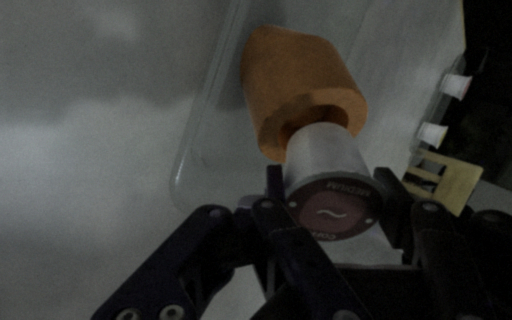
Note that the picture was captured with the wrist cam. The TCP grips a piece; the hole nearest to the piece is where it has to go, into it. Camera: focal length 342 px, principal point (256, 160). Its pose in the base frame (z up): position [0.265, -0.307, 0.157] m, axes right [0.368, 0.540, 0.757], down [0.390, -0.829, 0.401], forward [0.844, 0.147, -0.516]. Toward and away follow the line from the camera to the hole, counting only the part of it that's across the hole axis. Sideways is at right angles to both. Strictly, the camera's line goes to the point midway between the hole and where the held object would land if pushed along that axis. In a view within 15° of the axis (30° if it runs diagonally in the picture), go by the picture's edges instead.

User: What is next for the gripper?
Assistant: Tilt the piece's tail end 8° right and 17° away from the camera, pivoting on its leading end. Then slide it straight in.
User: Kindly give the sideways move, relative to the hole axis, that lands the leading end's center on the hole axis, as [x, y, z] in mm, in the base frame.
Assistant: [0.4, 0.2, 0.2]
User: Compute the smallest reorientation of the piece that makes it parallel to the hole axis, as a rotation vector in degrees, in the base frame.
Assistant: [-7, 14, 10]
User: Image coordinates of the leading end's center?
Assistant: (320, 148)
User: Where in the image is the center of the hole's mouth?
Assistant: (313, 130)
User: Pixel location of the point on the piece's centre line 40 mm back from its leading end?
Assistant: (330, 206)
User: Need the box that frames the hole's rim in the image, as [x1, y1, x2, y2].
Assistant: [277, 104, 348, 153]
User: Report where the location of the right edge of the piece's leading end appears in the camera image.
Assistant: (353, 138)
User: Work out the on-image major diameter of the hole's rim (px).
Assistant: 74 px
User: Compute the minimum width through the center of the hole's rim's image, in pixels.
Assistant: 43 px
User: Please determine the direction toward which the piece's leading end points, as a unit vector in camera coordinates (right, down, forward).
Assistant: [0.02, -0.67, 0.74]
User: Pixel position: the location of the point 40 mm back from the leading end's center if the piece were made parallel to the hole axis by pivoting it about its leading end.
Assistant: (347, 214)
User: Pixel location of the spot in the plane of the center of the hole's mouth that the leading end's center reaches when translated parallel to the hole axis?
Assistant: (312, 130)
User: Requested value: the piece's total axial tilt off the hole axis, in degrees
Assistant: 19°
